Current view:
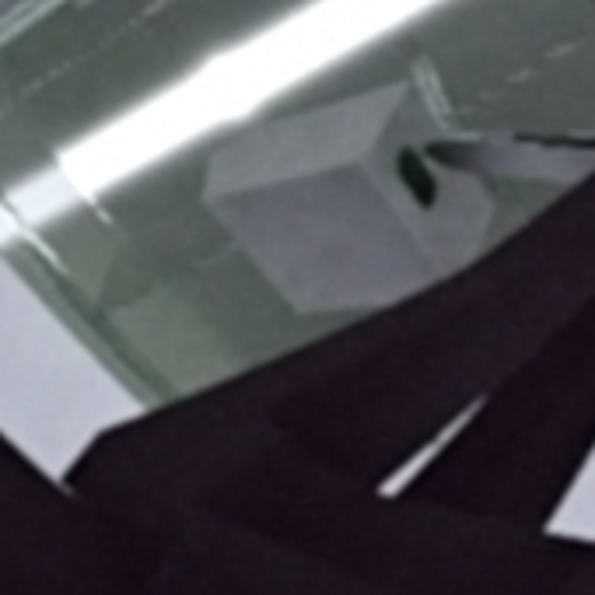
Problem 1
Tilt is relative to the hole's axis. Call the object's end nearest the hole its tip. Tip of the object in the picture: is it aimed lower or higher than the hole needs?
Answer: higher
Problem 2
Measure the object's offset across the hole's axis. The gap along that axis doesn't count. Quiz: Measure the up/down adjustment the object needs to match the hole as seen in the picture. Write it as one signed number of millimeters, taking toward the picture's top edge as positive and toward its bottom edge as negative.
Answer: -4 mm
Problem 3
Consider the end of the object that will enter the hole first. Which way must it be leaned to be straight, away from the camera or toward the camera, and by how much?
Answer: Toward the camera, 17°
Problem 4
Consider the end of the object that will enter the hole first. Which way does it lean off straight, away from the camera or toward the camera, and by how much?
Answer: Away from the camera, 17°
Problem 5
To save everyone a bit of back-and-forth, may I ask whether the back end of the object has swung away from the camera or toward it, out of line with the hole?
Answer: Toward
